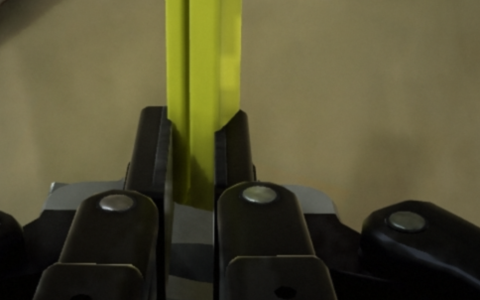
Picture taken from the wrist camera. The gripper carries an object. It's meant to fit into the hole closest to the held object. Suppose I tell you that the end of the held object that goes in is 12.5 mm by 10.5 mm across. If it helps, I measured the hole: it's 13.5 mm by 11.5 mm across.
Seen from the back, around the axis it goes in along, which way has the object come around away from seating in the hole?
Clockwise
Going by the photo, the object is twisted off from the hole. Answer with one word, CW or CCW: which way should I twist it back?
CCW
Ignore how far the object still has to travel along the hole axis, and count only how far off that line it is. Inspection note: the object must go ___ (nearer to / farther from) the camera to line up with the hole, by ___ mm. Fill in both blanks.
Nearer to, 0.8 mm
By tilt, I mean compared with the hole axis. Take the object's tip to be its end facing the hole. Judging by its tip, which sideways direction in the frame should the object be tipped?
Left
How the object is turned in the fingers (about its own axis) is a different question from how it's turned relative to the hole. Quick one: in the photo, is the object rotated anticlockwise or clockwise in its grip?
It's rotated clockwise in its grip.
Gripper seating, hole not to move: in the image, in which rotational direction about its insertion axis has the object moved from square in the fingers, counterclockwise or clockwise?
Clockwise
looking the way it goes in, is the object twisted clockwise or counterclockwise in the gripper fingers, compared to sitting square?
clockwise
